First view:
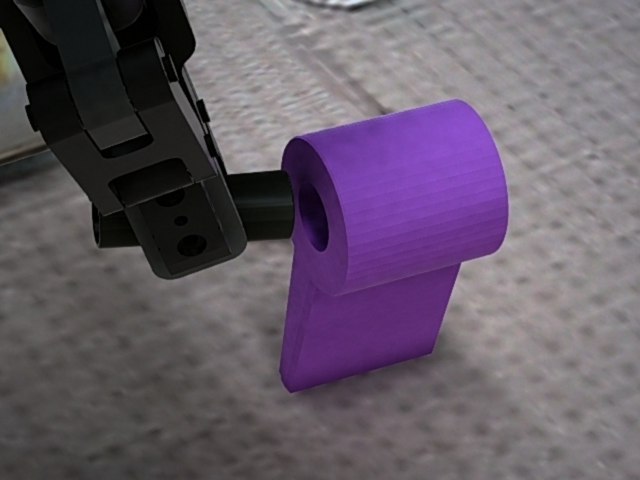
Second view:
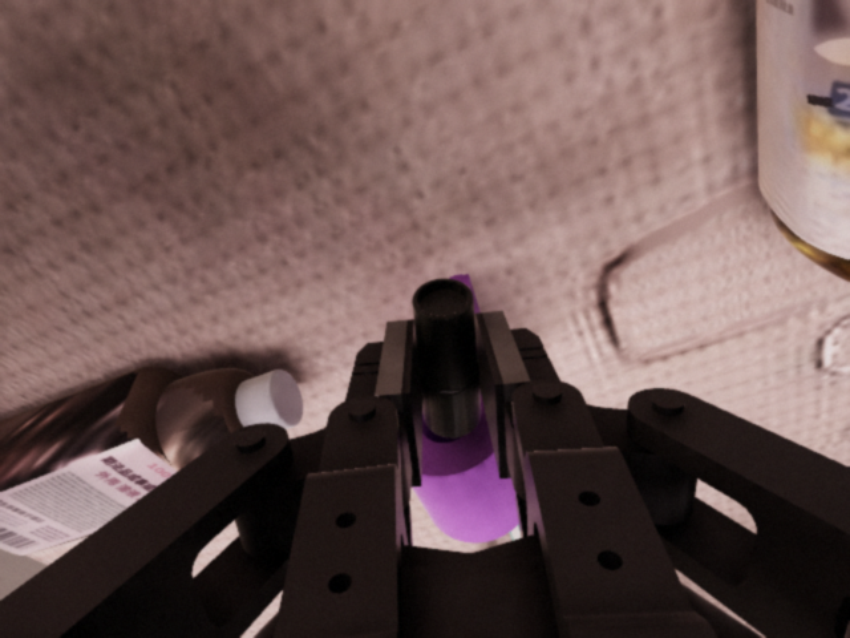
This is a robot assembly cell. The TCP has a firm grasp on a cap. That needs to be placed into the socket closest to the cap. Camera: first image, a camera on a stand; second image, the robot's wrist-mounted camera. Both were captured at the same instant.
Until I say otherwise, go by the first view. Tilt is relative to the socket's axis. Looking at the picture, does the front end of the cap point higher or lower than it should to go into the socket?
lower

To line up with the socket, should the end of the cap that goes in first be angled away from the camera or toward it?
away

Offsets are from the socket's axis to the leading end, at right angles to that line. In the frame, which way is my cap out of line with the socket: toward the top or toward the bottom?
top

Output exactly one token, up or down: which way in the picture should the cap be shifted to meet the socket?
down
